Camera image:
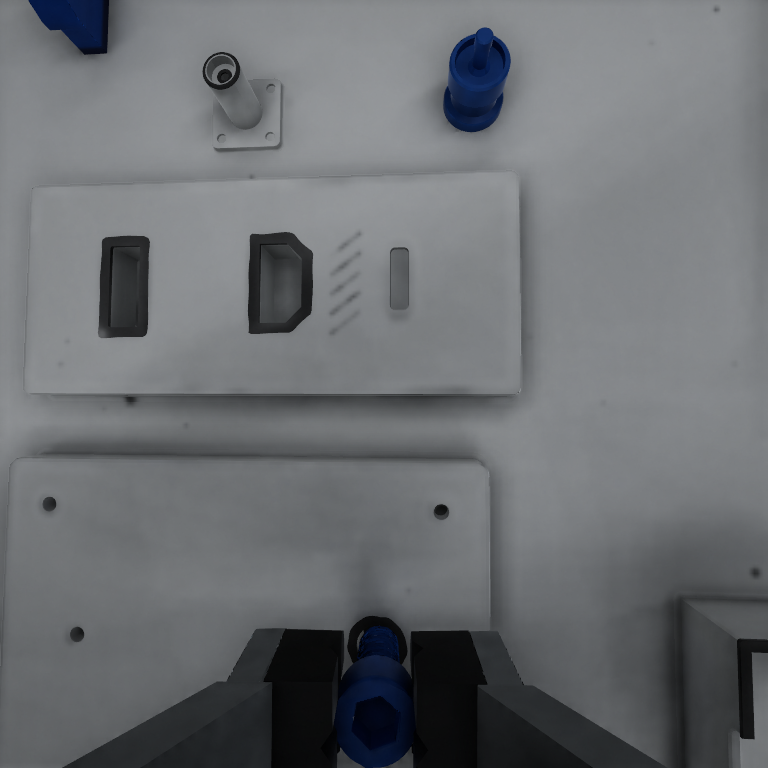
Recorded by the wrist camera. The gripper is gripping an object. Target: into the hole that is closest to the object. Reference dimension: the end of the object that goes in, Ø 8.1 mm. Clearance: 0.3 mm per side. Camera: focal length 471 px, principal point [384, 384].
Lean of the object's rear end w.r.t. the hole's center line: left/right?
Right
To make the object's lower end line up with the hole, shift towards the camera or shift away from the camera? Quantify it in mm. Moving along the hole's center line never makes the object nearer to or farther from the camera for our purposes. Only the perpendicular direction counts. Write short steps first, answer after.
Leading end at [378, 645], hole at [376, 645]
Gap along the axis ≈ 4.4 mm
Pushed straight in, it lands at [380, 634]
Its miss has a component of 11.5 px towards the camera
Scale that way ≈ 4.7 px/mm
Offset = 11.5 / 4.7 = 2.4 mm
So: Away, 2.4 mm
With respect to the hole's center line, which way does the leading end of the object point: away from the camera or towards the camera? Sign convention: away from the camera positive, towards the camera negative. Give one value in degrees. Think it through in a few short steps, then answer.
If it were straight, the object would be seen about 26° from end-on
It's seen about 21° from end-on
Its rear end leans 26 - 21 = 5° towards the camera, so its leading end points away from the camera
So: 5
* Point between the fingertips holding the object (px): [377, 666]
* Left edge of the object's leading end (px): [359, 641]
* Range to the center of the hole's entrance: 11.7 cm
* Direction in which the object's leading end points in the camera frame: [0.01, 0.14, 0.99]
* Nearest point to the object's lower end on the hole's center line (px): [375, 656]
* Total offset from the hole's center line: 2.5 mm
